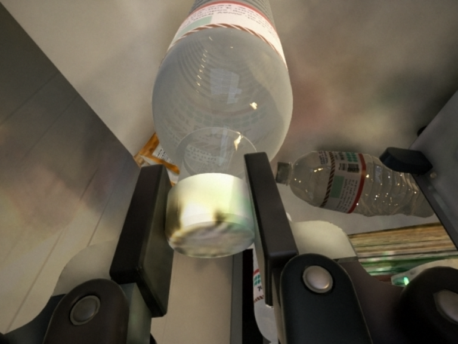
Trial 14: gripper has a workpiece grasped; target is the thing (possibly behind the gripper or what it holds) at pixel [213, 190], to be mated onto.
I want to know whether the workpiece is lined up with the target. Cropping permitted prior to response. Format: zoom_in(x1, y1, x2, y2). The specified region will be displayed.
zoom_in(150, 120, 280, 250)
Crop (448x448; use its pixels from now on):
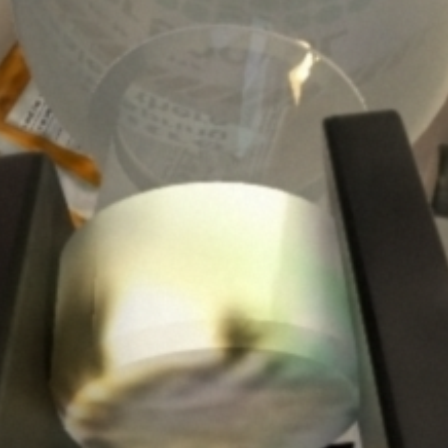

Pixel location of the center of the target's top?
(218, 243)

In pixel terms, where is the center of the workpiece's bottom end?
(209, 274)

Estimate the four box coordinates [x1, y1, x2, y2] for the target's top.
[91, 151, 346, 316]

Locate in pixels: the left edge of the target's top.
(90, 229)

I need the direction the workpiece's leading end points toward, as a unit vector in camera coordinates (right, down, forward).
[-0.08, -0.77, 0.63]

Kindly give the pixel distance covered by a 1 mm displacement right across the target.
10.6

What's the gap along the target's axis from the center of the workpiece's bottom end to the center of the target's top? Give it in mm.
3.8 mm

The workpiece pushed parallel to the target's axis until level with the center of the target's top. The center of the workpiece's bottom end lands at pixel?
(213, 243)

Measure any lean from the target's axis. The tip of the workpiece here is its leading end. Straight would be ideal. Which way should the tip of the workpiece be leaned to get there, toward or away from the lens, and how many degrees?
Away from the lens, 4°

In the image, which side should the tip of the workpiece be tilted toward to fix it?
Right

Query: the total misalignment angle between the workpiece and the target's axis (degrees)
8°
